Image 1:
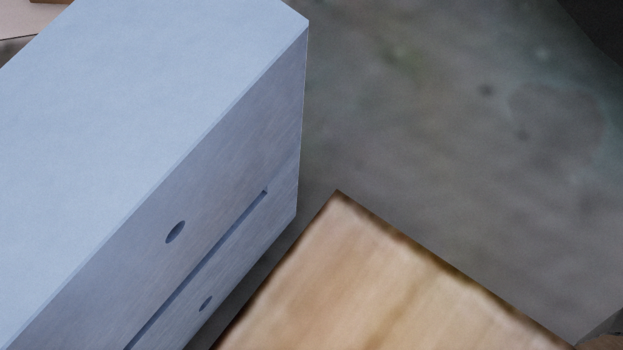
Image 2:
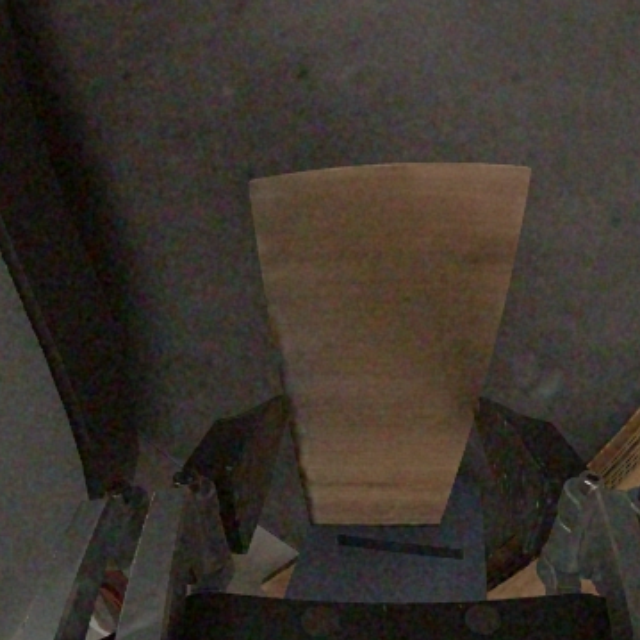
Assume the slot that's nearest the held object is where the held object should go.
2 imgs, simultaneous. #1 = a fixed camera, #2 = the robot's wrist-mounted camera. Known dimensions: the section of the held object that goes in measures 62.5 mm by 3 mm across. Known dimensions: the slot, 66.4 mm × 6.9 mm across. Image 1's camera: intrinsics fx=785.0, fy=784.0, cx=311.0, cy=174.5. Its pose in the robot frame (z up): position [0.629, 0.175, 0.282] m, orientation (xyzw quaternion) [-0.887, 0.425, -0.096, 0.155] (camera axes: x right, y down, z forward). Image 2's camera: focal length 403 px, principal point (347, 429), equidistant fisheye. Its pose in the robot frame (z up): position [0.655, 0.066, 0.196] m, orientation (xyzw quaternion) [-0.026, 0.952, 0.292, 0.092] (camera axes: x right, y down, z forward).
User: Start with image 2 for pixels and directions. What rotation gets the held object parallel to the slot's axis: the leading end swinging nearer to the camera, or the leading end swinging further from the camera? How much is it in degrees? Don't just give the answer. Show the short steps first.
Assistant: Leading end at (374, 523)
50 mm back along its center line: (379, 461)
If it were straight, that would be at (379, 439)
The difference has a component of 19.2 px nearer to the camera
At about 1.54 px/mm, that's 19.2 / 1.54 = 12.5 mm
Its back end leans asin(12.5 / 50) = 14° that way, so its leading end points further from the camera
=> 14° nearer
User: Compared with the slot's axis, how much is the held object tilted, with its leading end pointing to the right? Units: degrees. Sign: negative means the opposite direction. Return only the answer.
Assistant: -1
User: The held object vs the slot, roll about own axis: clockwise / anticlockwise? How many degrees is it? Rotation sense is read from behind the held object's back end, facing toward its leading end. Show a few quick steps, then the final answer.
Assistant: Across its leading end, its midline runs from (310, 522) to (438, 523)
Matched to the slot, that would run from (311, 513) to (438, 532)
So it's rolled about 9° anticlockwise
=> 9° anticlockwise
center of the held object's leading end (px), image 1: (270, 274)
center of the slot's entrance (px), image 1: (193, 273)
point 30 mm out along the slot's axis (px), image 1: (274, 340)
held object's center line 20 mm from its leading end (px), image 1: (323, 316)
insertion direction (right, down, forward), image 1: [-0.78, -0.59, 0.19]
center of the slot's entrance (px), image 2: (399, 547)
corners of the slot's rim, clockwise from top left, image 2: (337, 534), (463, 549), (463, 559), (334, 543)
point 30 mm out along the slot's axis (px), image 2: (404, 506)
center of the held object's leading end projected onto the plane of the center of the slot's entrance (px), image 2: (373, 546)
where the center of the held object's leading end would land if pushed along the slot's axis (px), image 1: (223, 237)
